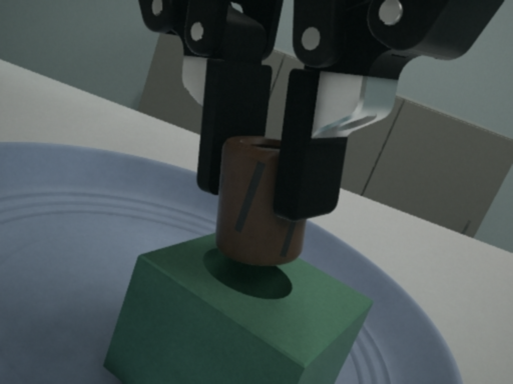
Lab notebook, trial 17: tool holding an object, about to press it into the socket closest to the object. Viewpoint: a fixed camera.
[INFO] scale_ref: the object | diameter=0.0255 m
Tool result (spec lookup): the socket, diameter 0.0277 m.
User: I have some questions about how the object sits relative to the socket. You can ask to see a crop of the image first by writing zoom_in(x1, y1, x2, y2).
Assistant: zoom_in(110, 124, 370, 384)
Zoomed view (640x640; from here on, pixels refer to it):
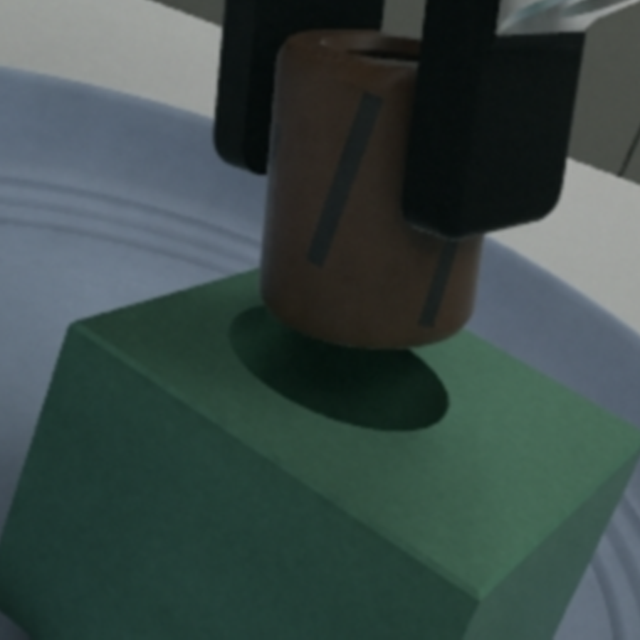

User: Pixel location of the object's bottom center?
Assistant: (364, 310)

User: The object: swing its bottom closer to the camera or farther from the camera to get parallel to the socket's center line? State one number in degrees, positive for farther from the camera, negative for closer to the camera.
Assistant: 1

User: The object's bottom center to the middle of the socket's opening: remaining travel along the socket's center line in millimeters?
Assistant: 7.0 mm

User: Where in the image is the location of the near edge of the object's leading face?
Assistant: (349, 349)

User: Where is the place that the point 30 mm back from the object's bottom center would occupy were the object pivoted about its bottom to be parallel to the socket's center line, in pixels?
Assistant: (456, 78)

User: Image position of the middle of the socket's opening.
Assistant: (339, 363)

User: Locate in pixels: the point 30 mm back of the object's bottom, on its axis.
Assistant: (391, 61)

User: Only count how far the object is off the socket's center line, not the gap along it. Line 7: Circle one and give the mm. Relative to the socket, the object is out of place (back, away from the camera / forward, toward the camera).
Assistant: Back, away from the camera, 1.5 mm

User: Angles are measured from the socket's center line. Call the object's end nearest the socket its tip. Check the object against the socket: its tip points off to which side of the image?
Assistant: Right

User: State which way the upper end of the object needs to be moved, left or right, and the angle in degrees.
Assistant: Right, 14 degrees

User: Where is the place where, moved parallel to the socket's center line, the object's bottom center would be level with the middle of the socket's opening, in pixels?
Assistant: (345, 359)

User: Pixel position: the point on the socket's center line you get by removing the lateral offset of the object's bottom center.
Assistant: (359, 313)
